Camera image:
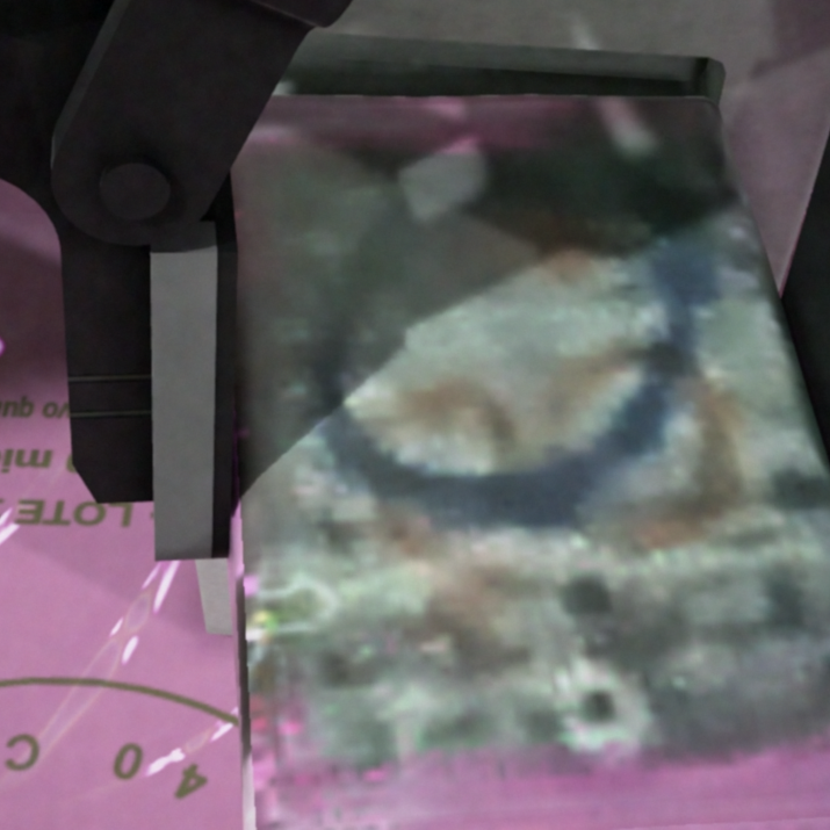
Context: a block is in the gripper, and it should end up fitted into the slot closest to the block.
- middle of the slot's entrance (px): (464, 89)
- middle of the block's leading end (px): (462, 129)
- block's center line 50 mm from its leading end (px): (532, 527)
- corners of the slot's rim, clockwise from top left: (208, 25), (730, 58), (707, 150), (217, 118)
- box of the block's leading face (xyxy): [210, 86, 717, 170]
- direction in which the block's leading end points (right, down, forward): [-0.10, -0.79, 0.60]
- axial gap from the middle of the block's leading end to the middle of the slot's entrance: 4.7 mm
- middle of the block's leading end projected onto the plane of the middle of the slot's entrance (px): (464, 99)
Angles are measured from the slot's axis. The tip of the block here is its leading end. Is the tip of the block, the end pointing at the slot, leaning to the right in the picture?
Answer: No
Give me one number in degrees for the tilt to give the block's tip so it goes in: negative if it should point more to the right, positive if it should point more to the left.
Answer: -10°
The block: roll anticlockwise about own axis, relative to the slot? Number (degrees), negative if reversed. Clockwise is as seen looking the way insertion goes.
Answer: -5
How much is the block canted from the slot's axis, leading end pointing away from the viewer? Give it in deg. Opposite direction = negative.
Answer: -1
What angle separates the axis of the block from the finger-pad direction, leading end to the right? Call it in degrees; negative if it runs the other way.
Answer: 0
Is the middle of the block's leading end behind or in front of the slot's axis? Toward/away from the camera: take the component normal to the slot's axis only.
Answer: behind
